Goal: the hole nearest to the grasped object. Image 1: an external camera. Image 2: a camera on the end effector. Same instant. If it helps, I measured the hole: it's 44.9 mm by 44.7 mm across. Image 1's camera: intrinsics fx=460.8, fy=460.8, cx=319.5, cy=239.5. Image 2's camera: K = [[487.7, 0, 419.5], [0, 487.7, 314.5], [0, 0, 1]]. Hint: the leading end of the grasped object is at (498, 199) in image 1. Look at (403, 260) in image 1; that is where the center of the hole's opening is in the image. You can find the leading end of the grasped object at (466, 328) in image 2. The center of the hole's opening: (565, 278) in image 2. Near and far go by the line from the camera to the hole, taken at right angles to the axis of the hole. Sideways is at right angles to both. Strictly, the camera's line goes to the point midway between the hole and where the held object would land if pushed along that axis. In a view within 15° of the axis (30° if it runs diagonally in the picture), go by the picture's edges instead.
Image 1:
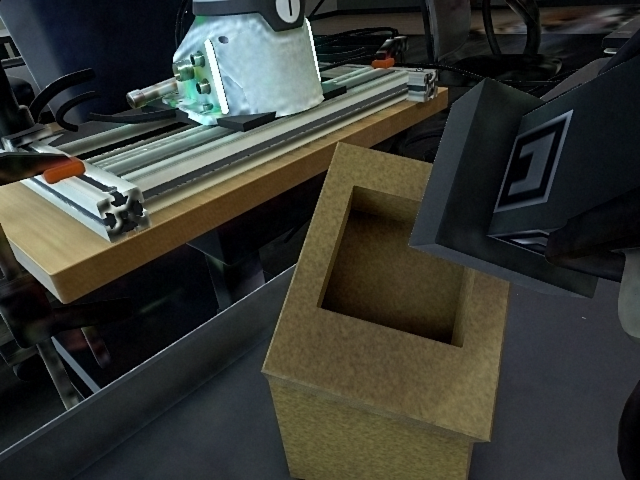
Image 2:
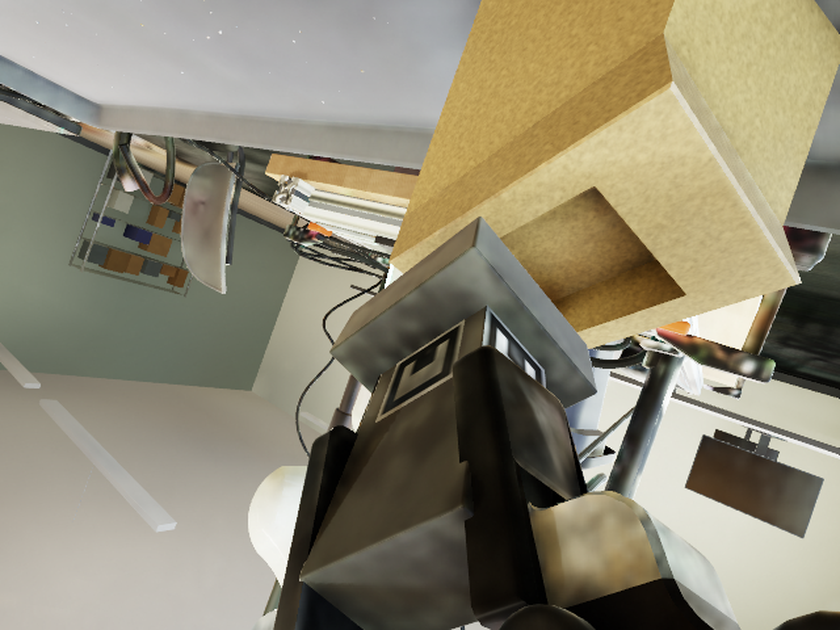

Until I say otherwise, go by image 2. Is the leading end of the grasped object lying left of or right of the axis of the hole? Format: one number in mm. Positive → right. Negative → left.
-23.8

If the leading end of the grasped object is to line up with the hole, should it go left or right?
Right

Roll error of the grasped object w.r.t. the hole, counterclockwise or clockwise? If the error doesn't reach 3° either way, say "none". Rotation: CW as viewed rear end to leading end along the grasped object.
none

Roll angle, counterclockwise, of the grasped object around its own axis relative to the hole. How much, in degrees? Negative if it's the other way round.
-1

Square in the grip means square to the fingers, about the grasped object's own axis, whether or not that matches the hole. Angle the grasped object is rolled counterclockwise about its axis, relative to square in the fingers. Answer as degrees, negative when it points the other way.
1

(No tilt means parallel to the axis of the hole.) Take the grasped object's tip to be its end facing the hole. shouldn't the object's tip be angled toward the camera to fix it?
yes

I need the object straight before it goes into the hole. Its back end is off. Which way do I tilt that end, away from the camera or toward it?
Away from the camera.

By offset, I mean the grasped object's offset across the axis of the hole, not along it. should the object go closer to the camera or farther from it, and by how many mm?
farther from the camera, 4.8 mm

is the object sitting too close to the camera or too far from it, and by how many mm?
too close to the camera, 4.8 mm

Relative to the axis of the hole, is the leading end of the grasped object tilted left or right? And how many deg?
Left, 3°
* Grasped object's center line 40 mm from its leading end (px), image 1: (610, 170)
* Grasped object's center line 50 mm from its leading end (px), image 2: (438, 486)
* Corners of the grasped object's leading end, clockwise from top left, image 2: (352, 312), (480, 213), (587, 345), (455, 417)
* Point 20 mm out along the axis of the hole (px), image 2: (563, 337)
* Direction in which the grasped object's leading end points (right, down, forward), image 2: [0.17, -0.49, 0.86]
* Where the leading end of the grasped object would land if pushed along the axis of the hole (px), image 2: (480, 258)
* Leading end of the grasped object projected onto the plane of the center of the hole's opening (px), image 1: (472, 235)

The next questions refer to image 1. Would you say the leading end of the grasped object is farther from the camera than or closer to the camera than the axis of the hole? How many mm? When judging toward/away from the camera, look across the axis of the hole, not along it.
Farther, 19.4 mm

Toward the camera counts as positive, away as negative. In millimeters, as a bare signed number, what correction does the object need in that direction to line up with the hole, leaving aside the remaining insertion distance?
19.4
